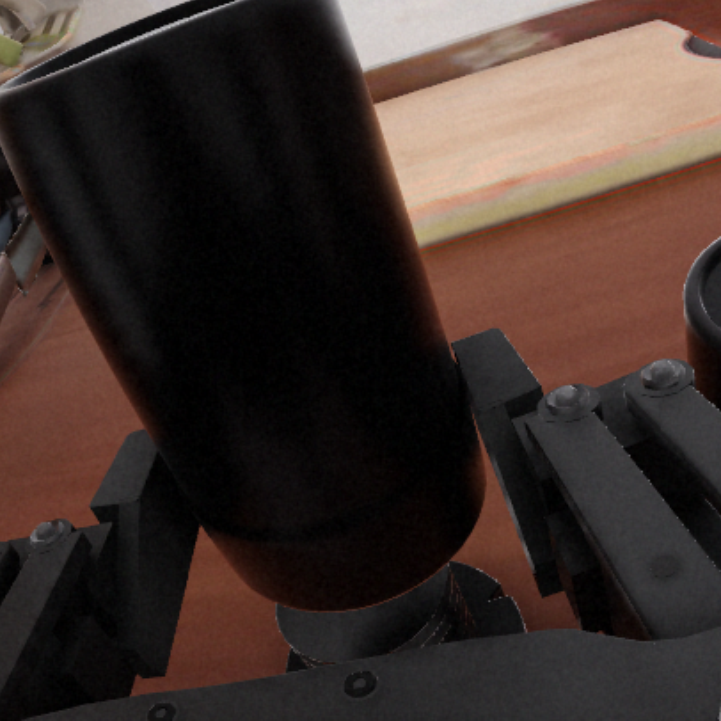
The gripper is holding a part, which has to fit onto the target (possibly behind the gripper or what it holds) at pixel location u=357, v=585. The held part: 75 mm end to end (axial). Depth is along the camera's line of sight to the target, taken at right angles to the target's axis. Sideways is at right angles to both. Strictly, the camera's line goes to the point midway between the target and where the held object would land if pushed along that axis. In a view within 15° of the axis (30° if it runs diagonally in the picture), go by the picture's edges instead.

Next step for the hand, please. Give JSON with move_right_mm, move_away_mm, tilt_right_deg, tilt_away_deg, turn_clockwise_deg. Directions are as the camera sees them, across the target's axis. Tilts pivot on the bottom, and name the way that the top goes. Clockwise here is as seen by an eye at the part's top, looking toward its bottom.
{"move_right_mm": -6.5, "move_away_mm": 8.2, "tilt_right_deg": -2, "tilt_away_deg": 3, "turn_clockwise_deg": 0}
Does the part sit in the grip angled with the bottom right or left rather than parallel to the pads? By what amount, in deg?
Right, 0.3 deg
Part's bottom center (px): (350, 497)
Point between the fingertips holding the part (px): (320, 432)
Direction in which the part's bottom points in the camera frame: [0.29, 0.87, 0.40]
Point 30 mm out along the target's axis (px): (299, 487)
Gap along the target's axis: 30.3 mm
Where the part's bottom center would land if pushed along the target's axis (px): (404, 597)
